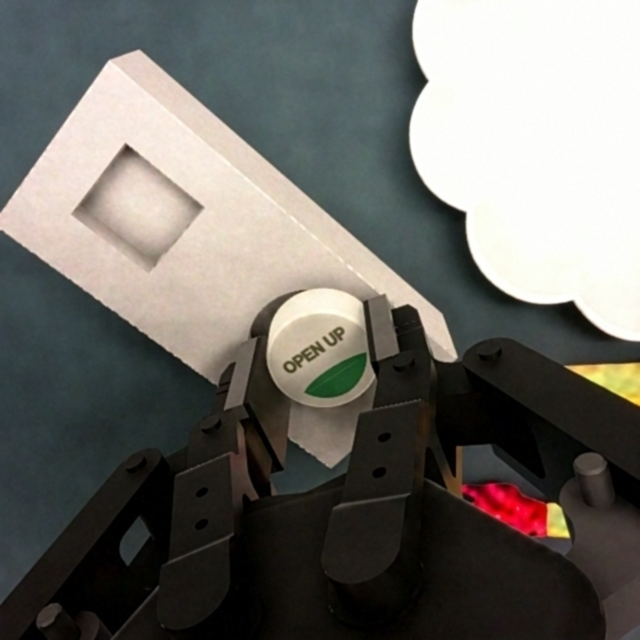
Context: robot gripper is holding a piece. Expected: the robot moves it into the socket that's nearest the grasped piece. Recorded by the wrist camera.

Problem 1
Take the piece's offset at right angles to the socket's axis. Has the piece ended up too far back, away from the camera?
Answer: No
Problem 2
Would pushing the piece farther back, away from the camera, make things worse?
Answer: No
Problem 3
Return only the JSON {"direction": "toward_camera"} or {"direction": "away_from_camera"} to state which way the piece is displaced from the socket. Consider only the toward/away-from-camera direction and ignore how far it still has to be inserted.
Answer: {"direction": "toward_camera"}
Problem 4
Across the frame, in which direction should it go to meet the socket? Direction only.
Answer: left
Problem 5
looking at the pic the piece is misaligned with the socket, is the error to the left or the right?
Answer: to the right
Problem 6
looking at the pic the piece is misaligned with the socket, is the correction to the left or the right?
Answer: to the left
